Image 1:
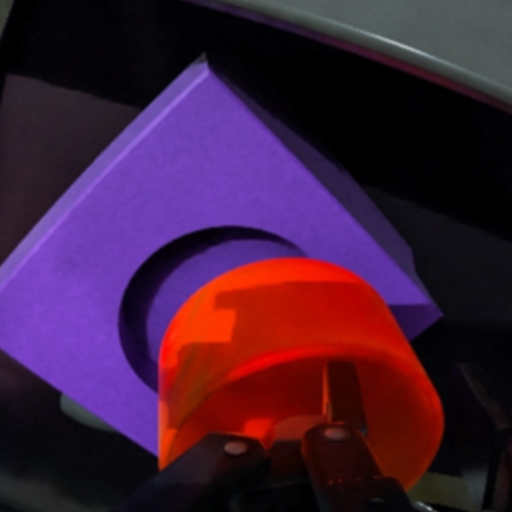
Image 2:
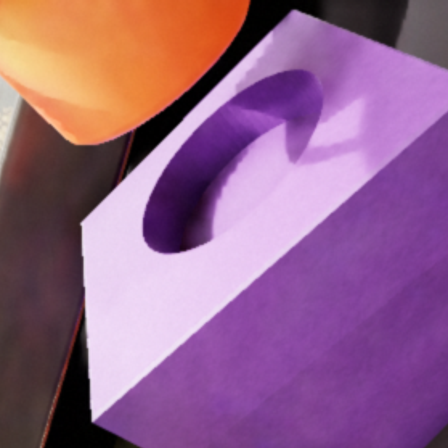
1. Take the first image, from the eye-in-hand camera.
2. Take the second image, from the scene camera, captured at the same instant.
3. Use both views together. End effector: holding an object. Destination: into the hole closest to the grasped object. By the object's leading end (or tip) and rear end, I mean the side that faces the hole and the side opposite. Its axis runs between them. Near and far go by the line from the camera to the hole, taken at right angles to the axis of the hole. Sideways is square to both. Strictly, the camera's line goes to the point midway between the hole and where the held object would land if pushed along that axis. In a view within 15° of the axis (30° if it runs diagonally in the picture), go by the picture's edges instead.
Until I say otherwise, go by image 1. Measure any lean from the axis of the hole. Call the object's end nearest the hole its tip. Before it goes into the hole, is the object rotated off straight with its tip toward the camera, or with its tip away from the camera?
It's rotated with its tip toward the camera.
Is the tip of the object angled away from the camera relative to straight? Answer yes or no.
no
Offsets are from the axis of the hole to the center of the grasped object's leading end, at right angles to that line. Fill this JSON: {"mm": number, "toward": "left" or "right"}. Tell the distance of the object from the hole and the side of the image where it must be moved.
{"mm": 11, "toward": "left"}
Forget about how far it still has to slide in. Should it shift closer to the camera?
No
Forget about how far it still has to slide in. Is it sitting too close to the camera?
Yes
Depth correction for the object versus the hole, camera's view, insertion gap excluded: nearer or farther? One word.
farther
